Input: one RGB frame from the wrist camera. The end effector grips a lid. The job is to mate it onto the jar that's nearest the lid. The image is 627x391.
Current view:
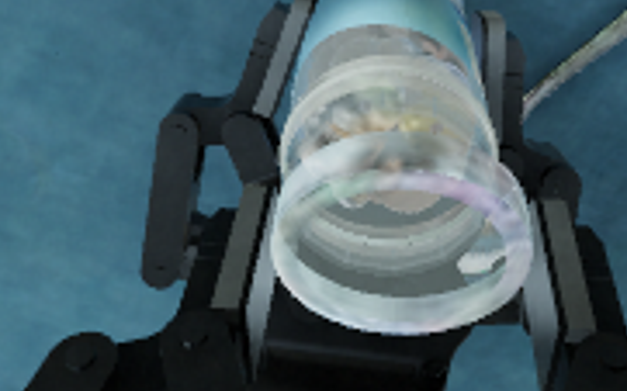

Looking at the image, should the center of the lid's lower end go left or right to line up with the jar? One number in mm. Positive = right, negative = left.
-2.2
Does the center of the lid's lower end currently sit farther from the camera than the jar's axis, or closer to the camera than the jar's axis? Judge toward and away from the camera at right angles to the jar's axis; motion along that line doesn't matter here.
closer
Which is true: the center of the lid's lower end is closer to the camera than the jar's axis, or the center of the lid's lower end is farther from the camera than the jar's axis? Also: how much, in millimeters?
2.8 mm closer
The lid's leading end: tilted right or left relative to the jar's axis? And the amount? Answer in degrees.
1 degree right
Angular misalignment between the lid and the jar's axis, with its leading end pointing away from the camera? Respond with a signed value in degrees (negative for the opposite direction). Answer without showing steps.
-10
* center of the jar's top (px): (391, 193)
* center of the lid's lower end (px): (401, 222)
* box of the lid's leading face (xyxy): [276, 130, 528, 297]
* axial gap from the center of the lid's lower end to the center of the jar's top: 14.3 mm
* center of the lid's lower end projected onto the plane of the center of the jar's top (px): (400, 184)
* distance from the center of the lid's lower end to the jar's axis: 3.5 mm
